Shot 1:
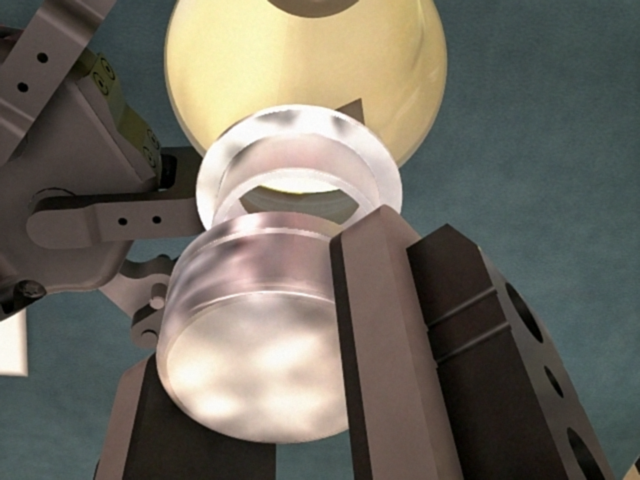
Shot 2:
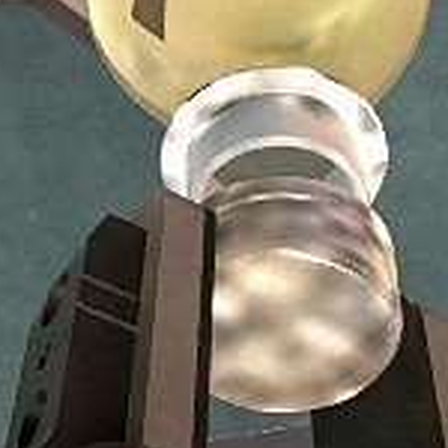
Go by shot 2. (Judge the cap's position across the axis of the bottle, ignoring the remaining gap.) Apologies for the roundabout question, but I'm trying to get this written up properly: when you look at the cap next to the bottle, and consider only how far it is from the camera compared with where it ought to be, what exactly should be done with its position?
Move it farther from the camera

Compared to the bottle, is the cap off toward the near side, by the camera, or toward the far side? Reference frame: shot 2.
Toward the near side, 2 mm.

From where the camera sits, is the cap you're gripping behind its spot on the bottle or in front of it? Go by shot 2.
In front
